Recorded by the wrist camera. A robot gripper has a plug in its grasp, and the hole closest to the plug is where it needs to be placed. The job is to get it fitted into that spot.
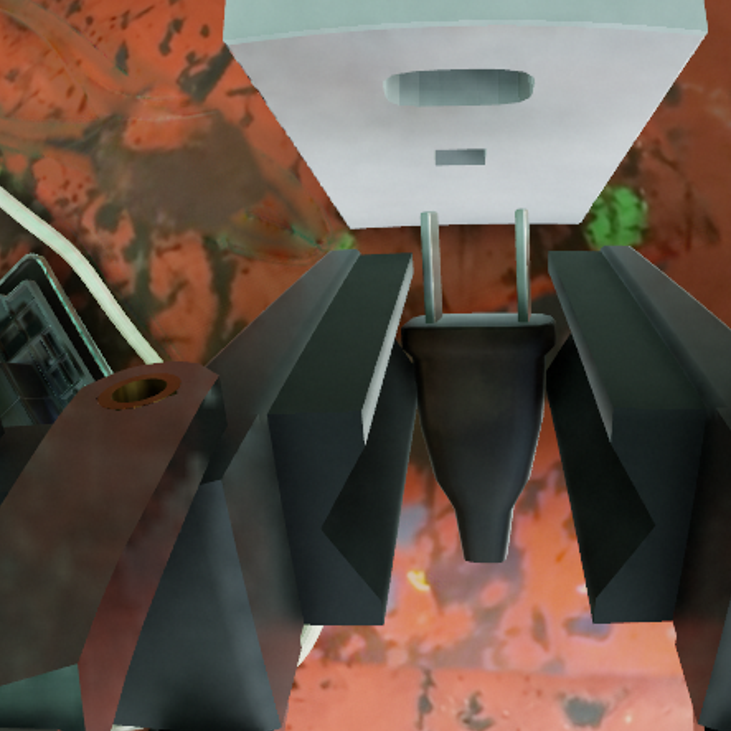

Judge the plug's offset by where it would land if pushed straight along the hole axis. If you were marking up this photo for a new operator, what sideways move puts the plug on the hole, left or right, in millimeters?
Left, 1.8 mm
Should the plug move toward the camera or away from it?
away
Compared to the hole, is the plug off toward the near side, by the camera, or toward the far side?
Toward the near side, 4.4 mm.
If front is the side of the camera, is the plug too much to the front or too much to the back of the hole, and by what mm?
Too much to the front, 4.4 mm.
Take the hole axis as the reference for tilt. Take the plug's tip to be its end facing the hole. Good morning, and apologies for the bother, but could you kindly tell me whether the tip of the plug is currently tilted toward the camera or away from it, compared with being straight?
Toward
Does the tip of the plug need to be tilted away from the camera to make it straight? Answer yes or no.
yes
